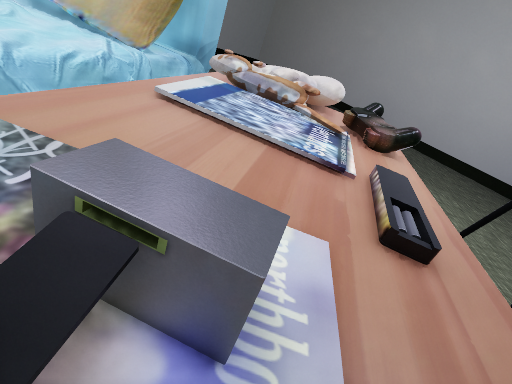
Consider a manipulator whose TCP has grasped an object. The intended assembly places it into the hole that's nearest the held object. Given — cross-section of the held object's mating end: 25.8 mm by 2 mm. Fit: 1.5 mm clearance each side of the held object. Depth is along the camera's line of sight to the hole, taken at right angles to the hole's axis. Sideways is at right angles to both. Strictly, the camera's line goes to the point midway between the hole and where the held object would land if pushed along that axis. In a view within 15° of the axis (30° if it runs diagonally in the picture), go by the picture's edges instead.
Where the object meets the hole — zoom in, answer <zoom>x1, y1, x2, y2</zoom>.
<zoom>0, 104, 280, 384</zoom>
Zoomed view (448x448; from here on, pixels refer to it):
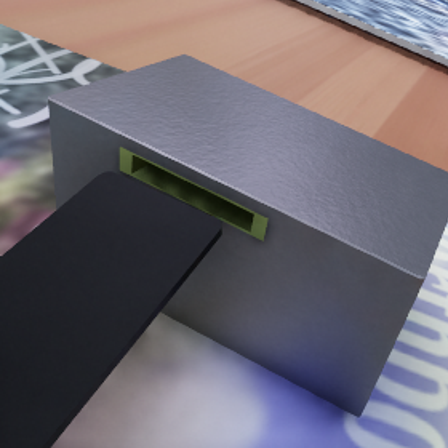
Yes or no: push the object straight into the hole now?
No. Swing the object's back end 11° up in the image and 12° toward the camera, pivoting on its leading end. Turn it 2° clockwise, as seen from its back end. Move the object 2.0 mm down in the image and 3.3 mm away from the camera. Then slide it straight in.
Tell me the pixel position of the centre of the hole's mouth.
(191, 193)
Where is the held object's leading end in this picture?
(166, 197)
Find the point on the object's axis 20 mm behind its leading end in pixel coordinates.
(74, 289)
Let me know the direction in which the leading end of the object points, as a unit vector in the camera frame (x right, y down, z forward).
[0.33, -0.62, 0.71]
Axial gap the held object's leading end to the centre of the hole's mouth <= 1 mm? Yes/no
no
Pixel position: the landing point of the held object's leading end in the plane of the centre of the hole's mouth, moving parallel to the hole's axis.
(194, 179)
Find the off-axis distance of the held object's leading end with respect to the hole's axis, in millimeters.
3.9 mm
